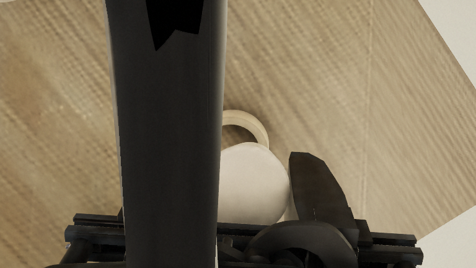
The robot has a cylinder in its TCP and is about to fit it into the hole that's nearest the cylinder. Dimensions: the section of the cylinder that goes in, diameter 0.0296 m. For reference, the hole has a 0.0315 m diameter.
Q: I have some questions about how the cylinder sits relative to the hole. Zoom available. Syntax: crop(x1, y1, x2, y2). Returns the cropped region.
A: crop(120, 8, 380, 268)
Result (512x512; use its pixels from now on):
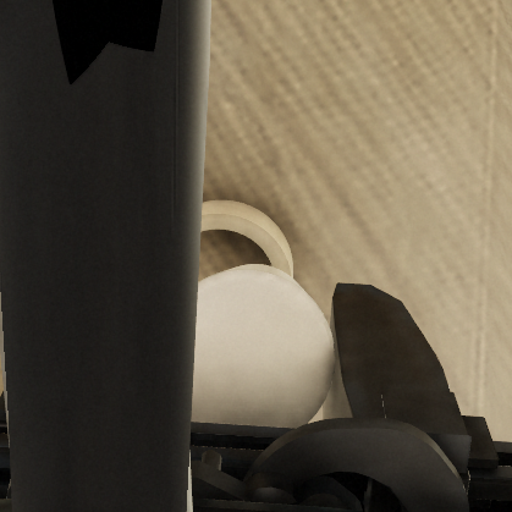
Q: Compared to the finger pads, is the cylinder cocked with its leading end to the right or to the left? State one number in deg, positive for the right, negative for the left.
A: 2
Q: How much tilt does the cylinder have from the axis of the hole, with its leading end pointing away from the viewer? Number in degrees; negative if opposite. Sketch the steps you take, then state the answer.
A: Leading end at (255, 320)
50 mm back along its center line: (246, 338)
If it were straight, that would be at (244, 408)
The difference has a component of 64.4 px toward the viewer
At about 4.4 px/mm, that's 64.4 / 4.4 = 14.6 mm
Its back end leans asin(14.6 / 50) = 17° that way, so its leading end points away from the viewer
Answer: 17
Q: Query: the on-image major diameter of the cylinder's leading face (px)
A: 113 px
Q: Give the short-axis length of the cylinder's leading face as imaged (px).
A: 112 px
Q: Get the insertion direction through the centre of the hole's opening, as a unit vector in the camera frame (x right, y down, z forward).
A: [0.07, -0.29, 0.95]
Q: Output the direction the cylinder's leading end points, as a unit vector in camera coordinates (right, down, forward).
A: [0.06, 0.00, 1.00]
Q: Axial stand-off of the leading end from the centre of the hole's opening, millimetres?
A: 20.6 mm
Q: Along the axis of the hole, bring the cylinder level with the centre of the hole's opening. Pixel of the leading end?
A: (258, 293)
